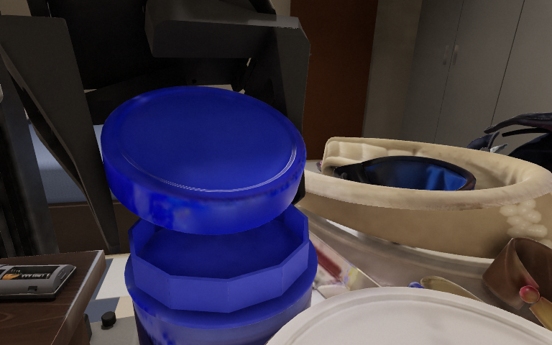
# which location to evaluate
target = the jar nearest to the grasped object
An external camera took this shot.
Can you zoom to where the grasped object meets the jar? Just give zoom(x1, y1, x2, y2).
zoom(100, 30, 410, 340)
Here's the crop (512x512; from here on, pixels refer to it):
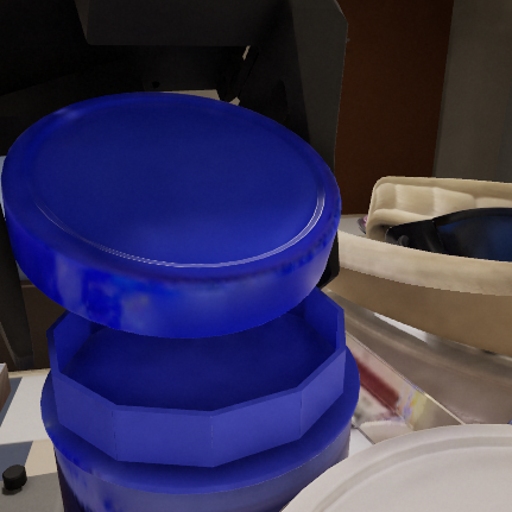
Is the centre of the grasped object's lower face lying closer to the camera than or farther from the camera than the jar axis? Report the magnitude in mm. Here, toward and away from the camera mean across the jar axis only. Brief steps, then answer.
Lower end at (180, 216), jar at (203, 319)
Gap along the axis ≈ 21.6 mm
Pushed straight on, it lands at (184, 295)
Its miss has a component of 25.3 px farther from the camera
Scale that way ≈ 1.91 px/mm
Offset = 25.3 / 1.91 = 13.2 mm
So: Farther, 13.2 mm
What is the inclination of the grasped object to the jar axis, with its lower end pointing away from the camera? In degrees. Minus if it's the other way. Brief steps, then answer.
If it were straight, the grasped object would be seen about 72° from end-on
It's seen about 52° from end-on
Its rear end leans 72 - 52 = 20° closer to the camera, so its lower end points farther from the camera
So: 20
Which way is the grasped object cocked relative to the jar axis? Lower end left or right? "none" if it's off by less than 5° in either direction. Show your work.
Lower end at (180, 216)
10 mm back along its center line: (183, 182)
If it were straight, that would be at (178, 176)
The difference has a component of 5.0 px right
At about 4.32 px/mm, that's 5.0 / 4.32 = 1.2 mm
Its rear end leans asin(1.2 / 10) = 7° that way, so its lower end points left
So: Left
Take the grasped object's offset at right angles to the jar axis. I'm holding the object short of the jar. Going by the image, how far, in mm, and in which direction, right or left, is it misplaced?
4.4 mm, left
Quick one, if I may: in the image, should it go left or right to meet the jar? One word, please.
right
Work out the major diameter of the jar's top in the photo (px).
300 px
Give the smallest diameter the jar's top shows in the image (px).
153 px
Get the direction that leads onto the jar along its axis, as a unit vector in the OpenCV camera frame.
[-0.03, 0.94, 0.35]
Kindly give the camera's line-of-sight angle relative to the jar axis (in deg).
61°
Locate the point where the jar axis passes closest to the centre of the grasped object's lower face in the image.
(200, 234)
